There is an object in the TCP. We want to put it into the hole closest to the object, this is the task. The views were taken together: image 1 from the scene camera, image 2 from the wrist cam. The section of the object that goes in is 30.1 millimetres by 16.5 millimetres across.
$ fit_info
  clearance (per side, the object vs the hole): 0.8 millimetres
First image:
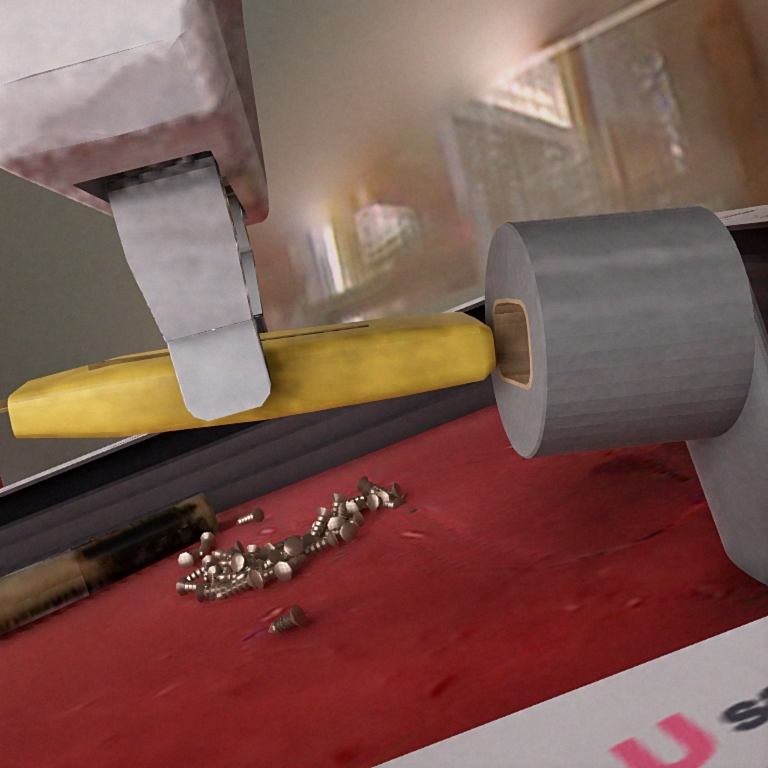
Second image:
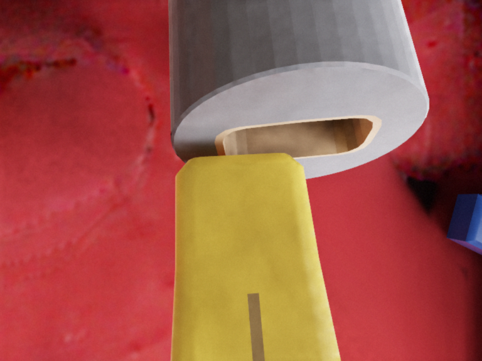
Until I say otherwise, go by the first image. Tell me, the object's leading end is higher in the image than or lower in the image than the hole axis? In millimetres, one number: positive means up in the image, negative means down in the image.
0
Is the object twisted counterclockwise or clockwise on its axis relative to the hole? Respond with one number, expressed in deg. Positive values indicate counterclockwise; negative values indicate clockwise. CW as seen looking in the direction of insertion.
-7
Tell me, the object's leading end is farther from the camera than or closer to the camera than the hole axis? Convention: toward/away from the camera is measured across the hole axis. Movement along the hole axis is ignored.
Farther
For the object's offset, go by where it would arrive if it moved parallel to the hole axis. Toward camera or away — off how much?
13 mm away from the camera.
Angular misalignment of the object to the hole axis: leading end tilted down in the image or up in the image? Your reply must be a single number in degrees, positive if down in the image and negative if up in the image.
-3
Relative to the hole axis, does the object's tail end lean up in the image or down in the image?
Down
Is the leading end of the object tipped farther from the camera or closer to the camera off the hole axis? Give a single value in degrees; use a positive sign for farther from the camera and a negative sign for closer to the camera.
-1
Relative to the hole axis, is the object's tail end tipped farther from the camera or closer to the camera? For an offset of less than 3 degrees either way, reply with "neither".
neither
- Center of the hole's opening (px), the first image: (510, 341)
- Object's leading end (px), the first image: (484, 342)
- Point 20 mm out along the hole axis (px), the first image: (425, 350)
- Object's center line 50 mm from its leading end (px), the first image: (280, 373)
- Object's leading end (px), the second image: (238, 162)
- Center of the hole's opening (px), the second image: (295, 142)
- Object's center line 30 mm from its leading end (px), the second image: (249, 306)
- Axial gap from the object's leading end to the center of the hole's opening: 3 mm
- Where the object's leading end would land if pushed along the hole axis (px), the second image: (237, 148)
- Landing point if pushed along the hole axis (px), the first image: (498, 341)
